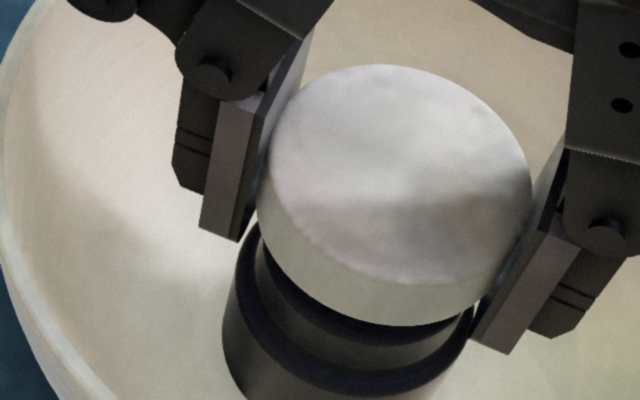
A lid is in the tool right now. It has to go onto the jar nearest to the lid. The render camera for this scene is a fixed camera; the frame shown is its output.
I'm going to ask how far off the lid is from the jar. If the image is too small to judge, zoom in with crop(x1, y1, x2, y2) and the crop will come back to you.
crop(140, 40, 500, 400)
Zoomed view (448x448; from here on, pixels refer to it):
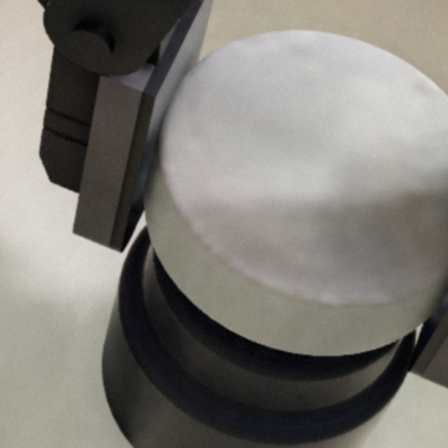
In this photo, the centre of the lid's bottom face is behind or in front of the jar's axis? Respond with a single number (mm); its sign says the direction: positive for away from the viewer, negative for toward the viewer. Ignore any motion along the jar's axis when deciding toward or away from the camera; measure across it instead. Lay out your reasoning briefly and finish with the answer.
Leading end at [303, 217], jar at [291, 252]
Gap along the axis ≈ 5.6 mm
Pushed straight on, it lands at [293, 242]
Its miss has a component of 10.5 px away from the viewer
Scale that way ≈ 6.42 px/mm
Offset = 10.5 / 6.42 = 1.6 mm
Final answer: 1.6
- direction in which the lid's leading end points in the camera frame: [-0.19, 0.57, 0.80]
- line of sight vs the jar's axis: 36 degrees
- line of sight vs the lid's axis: 37 degrees
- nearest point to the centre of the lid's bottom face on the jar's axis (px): [300, 227]
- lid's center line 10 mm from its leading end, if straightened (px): [321, 169]
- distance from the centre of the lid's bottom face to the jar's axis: 1.7 mm
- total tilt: 0 degrees
